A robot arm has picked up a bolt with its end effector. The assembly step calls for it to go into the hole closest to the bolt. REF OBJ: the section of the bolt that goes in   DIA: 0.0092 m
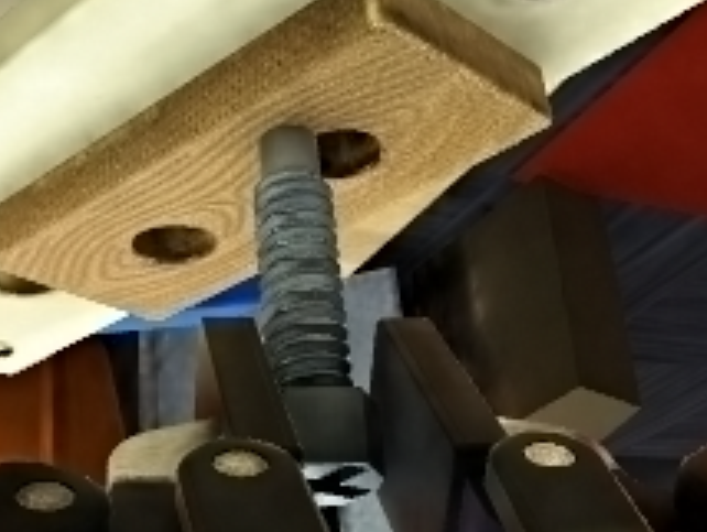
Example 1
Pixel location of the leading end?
[287, 139]
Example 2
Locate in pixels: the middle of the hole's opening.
[337, 155]
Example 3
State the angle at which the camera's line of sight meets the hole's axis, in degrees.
60
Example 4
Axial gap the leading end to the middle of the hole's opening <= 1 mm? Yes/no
Yes
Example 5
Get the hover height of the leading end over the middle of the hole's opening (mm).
0.4
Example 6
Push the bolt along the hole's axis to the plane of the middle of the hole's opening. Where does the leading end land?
[286, 136]
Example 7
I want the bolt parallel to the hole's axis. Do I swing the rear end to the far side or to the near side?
Far side
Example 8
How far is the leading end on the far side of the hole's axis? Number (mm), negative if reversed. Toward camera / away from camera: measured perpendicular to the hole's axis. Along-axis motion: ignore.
-6.8
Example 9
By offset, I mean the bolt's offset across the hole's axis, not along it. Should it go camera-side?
No.
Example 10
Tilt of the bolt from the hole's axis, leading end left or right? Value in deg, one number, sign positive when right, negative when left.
0
